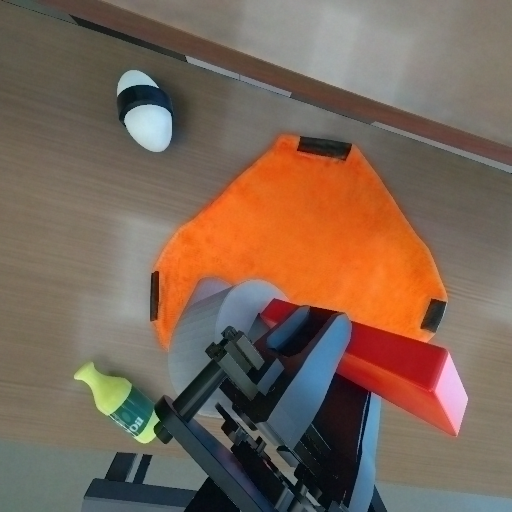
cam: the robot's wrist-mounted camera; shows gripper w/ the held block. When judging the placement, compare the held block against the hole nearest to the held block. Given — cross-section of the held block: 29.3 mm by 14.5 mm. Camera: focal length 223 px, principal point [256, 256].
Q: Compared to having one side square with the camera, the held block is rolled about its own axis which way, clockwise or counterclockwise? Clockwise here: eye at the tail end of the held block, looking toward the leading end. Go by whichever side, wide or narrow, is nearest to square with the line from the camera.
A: Clockwise

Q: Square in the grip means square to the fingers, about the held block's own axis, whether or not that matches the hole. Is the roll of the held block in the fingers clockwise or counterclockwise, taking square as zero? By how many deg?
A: 5 degrees counterclockwise

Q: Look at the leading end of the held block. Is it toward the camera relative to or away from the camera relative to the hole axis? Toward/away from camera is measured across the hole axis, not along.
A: Away

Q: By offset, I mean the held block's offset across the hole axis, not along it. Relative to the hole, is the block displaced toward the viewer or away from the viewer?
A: Away from the viewer

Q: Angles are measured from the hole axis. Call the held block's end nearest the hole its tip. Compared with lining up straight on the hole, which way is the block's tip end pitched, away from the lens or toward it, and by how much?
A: Away from the lens, 16°

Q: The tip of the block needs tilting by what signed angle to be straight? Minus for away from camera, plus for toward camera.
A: +16°

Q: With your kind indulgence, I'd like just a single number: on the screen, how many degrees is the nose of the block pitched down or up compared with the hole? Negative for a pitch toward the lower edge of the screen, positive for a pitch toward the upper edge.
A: +24°

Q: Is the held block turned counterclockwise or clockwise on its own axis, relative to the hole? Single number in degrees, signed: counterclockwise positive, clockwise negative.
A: +4
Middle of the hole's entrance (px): [269, 341]
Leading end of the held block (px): [278, 320]
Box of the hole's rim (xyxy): [246, 311, 288, 373]
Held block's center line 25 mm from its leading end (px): [307, 333]
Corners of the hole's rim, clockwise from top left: [258, 311], [288, 346], [280, 373], [246, 335]
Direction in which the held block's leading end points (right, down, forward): [-0.53, -0.02, 0.85]
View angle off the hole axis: 49 degrees
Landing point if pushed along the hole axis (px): [269, 323]
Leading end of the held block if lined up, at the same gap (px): [278, 340]
